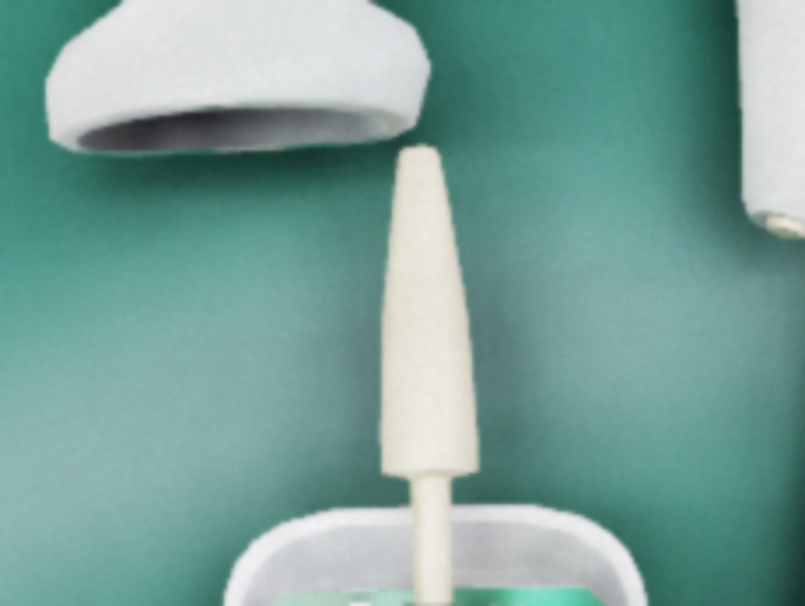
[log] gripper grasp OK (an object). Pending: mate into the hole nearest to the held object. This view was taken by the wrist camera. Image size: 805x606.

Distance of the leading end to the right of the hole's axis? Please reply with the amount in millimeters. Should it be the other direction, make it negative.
+13
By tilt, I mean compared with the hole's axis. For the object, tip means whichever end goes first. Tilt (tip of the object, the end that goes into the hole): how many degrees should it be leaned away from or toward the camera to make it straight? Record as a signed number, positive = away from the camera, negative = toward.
-6°
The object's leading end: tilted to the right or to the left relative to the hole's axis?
left
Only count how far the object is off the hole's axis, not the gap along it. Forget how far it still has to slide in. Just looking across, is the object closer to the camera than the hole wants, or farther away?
farther away
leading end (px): x=418, y=153
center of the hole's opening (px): x=227, y=129
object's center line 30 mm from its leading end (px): x=432, y=547
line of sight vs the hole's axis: 71°
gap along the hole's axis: 1 mm
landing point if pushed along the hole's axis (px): x=419, y=142
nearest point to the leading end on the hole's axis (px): x=226, y=140
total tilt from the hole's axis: 8°
